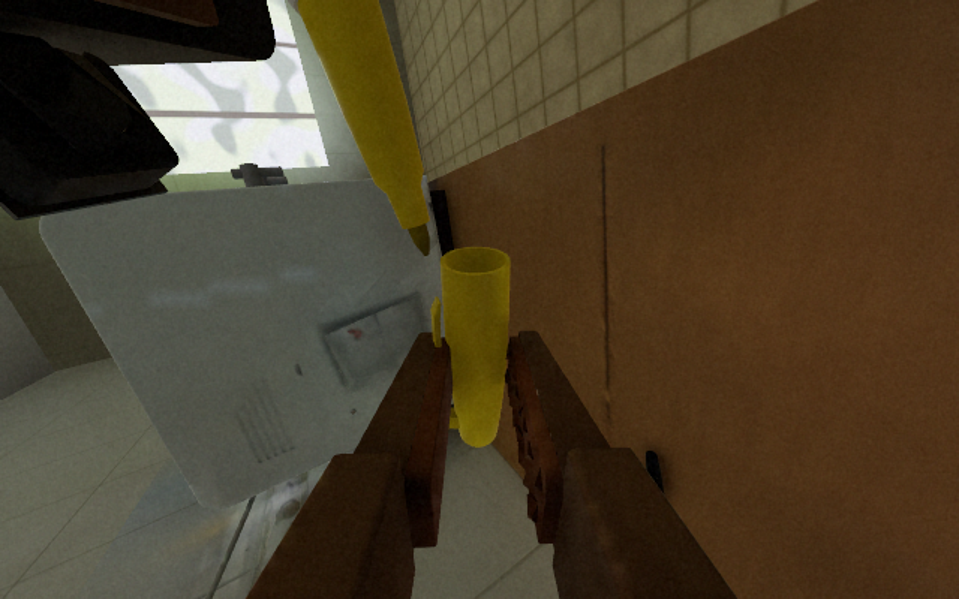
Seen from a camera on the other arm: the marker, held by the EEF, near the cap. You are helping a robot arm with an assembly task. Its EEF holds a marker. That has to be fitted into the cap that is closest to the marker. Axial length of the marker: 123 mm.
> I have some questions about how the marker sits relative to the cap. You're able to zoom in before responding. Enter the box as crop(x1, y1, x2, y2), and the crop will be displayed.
crop(280, 40, 580, 340)
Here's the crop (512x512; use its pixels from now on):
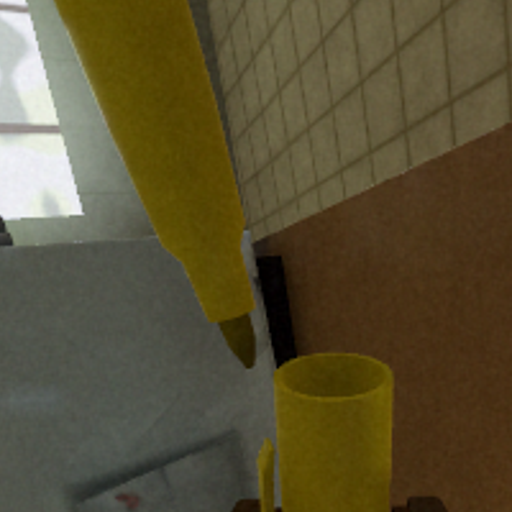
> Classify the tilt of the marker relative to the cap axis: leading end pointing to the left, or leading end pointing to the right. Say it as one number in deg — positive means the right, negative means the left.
12.9
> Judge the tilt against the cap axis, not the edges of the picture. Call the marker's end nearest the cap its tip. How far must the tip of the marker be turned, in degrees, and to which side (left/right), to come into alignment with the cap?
12.9 degrees, left
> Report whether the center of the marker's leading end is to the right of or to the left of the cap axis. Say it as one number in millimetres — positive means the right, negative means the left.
-9.0
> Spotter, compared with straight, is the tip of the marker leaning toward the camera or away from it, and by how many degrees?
Toward the camera, 4.7°
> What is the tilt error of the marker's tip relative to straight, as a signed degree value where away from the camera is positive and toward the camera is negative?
-4.7°
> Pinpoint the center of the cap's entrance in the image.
(333, 374)
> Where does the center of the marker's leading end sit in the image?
(250, 366)
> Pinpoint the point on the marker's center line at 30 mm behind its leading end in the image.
(133, 31)
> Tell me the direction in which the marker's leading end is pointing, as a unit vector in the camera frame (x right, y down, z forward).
[0.24, 0.86, 0.46]
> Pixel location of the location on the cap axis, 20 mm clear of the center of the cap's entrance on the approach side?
(329, 166)
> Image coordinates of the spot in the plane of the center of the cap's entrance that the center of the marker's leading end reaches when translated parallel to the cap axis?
(251, 372)
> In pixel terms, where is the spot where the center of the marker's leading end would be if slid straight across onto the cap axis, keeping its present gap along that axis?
(333, 368)
